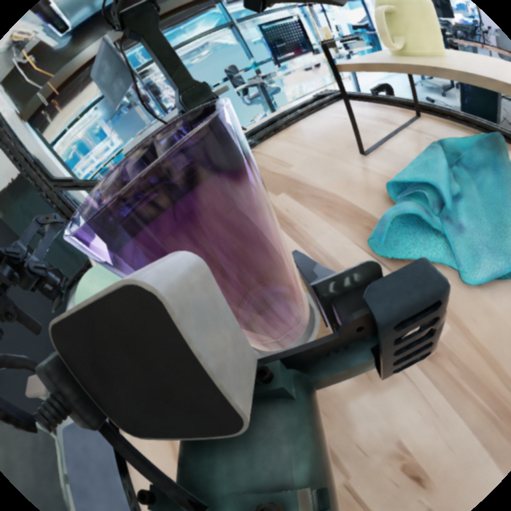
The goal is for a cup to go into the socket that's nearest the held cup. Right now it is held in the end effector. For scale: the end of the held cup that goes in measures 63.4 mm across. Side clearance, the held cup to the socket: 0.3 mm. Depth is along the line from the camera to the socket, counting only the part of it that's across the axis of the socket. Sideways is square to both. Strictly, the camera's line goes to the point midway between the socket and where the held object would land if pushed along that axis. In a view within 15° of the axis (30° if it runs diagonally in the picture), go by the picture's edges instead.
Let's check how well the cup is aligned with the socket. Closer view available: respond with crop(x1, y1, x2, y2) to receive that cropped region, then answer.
crop(70, 120, 350, 400)
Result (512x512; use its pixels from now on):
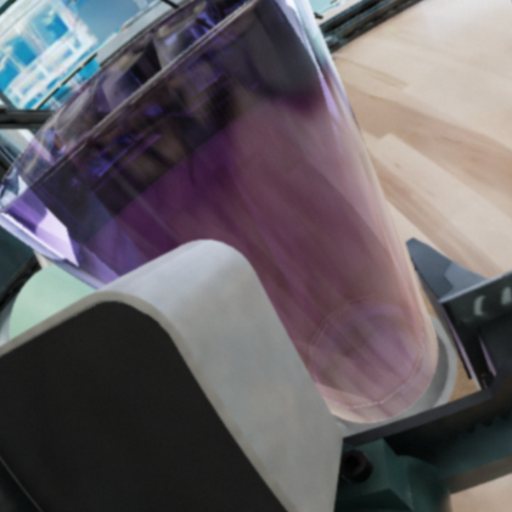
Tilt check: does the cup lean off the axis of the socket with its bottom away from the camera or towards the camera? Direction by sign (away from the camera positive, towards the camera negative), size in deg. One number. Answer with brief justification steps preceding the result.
If it were straight, the cup would be seen about 32° from end-on
It's seen about 32° from end-on
Its top leans 32 - 32 = 0°
Answer: 0
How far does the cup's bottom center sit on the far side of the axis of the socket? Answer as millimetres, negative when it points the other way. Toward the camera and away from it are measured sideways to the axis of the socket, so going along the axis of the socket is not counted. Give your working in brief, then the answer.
Bottom at x=373, y=359, socket at x=381, y=371
Gap along the axis ≈ 7.2 mm
Pushed straight in, it lands at x=379, y=365
Its miss has a component of 6.0 px away from the camera
Scale that way ≈ 1.8 px/mm
Offset = 6.0 / 1.8 = 3.3 mm
Answer: 3.3
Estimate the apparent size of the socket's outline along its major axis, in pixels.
134
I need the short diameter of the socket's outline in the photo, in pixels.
116
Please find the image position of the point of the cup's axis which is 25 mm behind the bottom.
x=352, y=336
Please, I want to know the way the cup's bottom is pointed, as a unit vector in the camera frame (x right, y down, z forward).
[0.42, 0.59, 0.68]
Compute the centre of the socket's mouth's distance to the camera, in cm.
20.2 cm
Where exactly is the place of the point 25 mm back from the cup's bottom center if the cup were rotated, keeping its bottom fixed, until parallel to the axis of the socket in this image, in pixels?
x=352, y=336
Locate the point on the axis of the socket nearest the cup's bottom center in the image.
x=376, y=365
